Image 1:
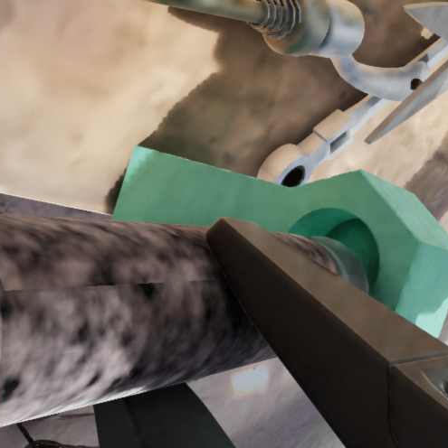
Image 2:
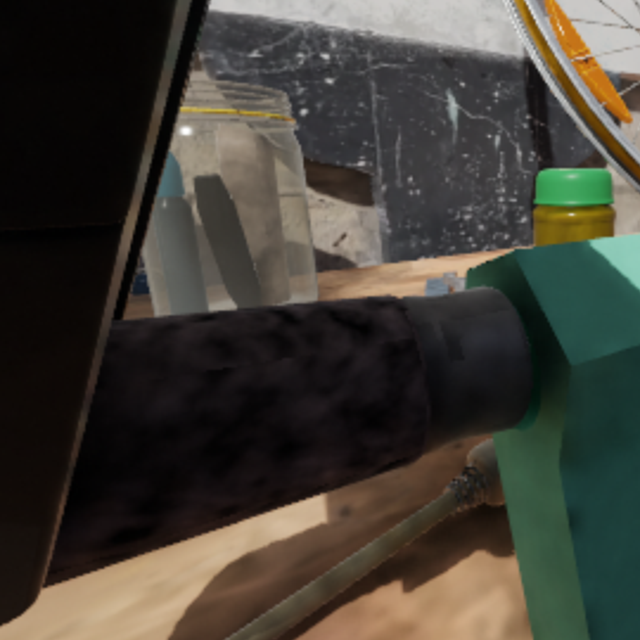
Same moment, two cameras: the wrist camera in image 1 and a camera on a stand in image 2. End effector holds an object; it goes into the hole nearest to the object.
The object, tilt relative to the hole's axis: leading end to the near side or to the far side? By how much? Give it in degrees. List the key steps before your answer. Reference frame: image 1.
Leading end at (320, 289)
50 mm back along its center line: (189, 299)
If it were straight, that would be at (184, 275)
The difference has a component of 8.3 px to the near side
At about 5.33 px/mm, that's 8.3 / 5.33 = 1.6 mm
Its back end leans asin(1.6 / 50) = 2° that way, so its leading end points to the far side
So: 2° to the far side

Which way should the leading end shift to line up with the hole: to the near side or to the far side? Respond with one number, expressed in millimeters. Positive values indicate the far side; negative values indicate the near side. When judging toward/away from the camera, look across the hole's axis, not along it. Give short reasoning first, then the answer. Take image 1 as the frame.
Image 1: leading end at (320, 289), hole at (327, 261)
Image 2: leading end at (498, 355), hole at (505, 361)
Let g be the gap along the axis, d the offset away from image 1's camera, and s the offset downward in image 1
s ≈ 6.1 mm
In image 1 it looks 0.5 mm out along the axis: 0.42 g + 0.91 d - 0.04 s = 0.5
In image 2 it looks 0.8 mm out along the axis: 0.91 g - 0.03 d - 0.42 s = 0.8
Solving: g = 3.7 mm, d = -0.9 mm
So: 0.9
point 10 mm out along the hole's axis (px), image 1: (307, 258)
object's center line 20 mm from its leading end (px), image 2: (370, 383)
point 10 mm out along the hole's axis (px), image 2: (451, 376)
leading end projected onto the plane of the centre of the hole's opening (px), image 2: (518, 350)
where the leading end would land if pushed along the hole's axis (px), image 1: (327, 290)

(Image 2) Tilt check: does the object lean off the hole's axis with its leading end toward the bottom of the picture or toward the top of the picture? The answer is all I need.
down

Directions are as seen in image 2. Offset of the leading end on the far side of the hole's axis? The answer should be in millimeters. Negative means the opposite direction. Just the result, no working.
-6.0
